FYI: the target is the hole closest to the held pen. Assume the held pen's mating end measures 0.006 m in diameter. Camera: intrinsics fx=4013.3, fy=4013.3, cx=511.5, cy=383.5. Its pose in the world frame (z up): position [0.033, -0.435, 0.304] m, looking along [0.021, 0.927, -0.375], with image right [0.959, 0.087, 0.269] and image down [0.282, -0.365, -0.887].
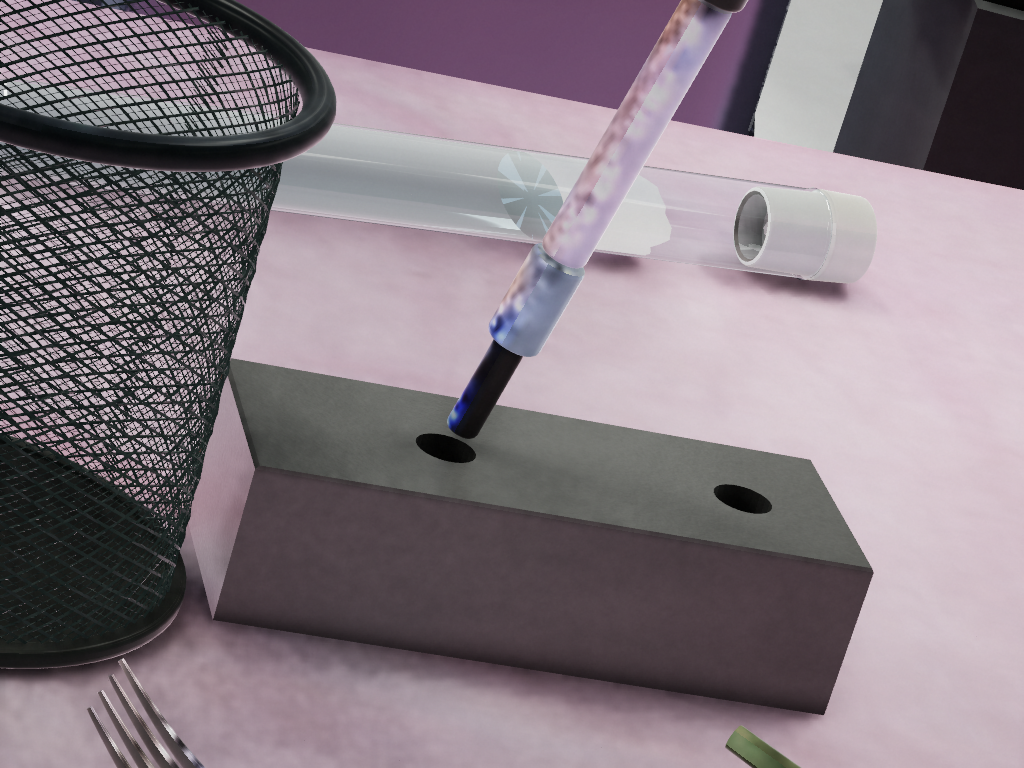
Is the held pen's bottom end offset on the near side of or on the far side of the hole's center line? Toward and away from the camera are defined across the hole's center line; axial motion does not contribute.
far side
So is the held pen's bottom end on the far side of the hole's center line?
yes
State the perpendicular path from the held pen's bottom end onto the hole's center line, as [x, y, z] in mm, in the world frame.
[-1.5, -4.4, 0.0]
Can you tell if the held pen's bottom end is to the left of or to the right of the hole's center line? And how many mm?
1.5 mm right
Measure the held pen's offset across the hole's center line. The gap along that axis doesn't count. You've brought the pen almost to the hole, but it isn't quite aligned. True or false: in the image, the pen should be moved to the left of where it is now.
True
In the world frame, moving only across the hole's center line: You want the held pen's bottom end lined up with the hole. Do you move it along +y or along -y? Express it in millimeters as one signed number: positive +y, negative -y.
-4.4
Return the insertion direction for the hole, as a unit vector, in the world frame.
[0.00, 0.00, -1.00]
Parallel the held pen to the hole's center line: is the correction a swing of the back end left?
yes
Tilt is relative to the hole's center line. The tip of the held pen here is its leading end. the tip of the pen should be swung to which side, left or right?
right
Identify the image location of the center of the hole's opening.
[445, 448]
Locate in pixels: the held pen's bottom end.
[459, 431]
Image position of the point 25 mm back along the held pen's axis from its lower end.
[527, 315]
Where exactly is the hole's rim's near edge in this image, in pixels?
[442, 460]
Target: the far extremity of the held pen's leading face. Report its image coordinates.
[461, 425]
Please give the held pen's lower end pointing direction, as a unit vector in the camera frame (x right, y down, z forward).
[-0.47, 0.81, 0.36]
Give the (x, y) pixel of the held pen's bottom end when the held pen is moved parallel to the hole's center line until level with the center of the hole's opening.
[456, 441]
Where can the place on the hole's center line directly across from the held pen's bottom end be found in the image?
[448, 438]
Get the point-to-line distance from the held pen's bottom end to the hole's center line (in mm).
4.6
